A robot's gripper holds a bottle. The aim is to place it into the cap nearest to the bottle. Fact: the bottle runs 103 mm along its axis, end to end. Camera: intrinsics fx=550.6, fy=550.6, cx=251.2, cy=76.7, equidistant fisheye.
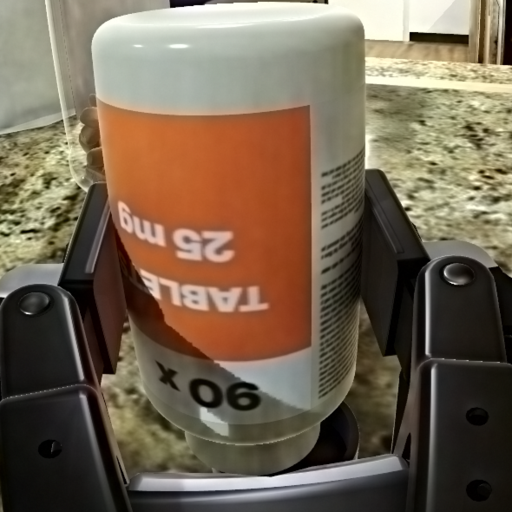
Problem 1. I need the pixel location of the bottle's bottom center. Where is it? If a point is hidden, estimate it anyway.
(252, 425)
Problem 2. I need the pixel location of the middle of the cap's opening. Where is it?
(282, 432)
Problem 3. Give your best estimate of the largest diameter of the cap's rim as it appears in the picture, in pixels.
135
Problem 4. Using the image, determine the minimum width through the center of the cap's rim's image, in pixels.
102
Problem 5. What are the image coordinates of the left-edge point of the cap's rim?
(215, 435)
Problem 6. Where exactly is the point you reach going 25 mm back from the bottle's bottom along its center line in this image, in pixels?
(247, 355)
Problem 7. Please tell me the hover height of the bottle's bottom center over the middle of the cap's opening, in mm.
4.2
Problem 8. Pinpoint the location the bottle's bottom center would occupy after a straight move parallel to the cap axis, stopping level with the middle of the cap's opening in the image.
(253, 434)
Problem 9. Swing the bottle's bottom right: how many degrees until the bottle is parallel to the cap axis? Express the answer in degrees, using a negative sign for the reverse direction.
0.7
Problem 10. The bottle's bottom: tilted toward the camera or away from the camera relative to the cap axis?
Toward
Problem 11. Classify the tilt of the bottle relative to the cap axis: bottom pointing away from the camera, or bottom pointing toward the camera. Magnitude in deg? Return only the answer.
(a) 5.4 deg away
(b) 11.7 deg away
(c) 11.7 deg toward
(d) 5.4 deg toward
d
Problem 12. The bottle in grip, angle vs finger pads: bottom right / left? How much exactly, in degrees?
0.4 deg right
